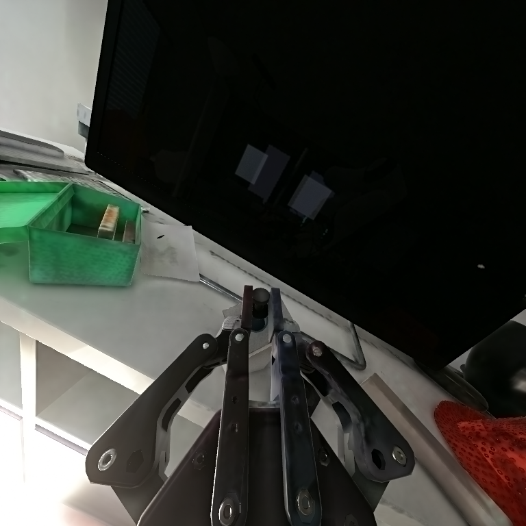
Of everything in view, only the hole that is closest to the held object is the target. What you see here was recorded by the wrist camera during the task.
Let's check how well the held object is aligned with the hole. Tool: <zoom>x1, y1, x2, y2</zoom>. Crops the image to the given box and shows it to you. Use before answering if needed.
<zoom>220, 260, 320, 360</zoom>
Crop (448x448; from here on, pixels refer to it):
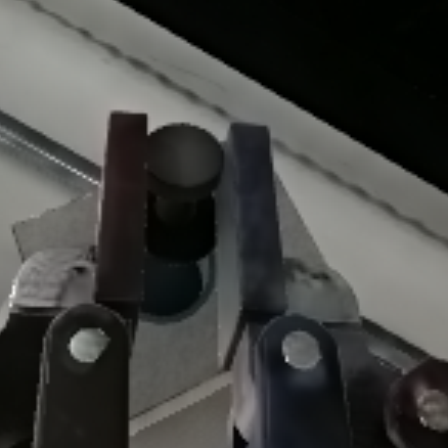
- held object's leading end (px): [173, 224]
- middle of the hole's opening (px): [162, 267]
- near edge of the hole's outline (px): [153, 315]
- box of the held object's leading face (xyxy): [124, 185, 221, 268]
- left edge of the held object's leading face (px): [125, 216]
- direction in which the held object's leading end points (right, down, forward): [-0.10, 0.79, 0.60]
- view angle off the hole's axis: 16.2°
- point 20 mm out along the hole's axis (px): [168, 238]
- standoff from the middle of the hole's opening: 18.8 mm
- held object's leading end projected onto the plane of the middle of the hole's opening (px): [167, 253]
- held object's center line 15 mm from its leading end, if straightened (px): [178, 198]
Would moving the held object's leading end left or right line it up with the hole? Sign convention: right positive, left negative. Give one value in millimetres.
-0.5
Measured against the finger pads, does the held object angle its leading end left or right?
right
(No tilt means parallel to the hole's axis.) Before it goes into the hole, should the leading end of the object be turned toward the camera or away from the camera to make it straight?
away
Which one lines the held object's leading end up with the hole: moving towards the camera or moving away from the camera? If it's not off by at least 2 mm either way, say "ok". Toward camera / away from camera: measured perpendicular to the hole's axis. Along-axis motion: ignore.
towards
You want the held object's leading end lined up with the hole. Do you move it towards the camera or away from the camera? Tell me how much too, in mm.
3.3 mm towards
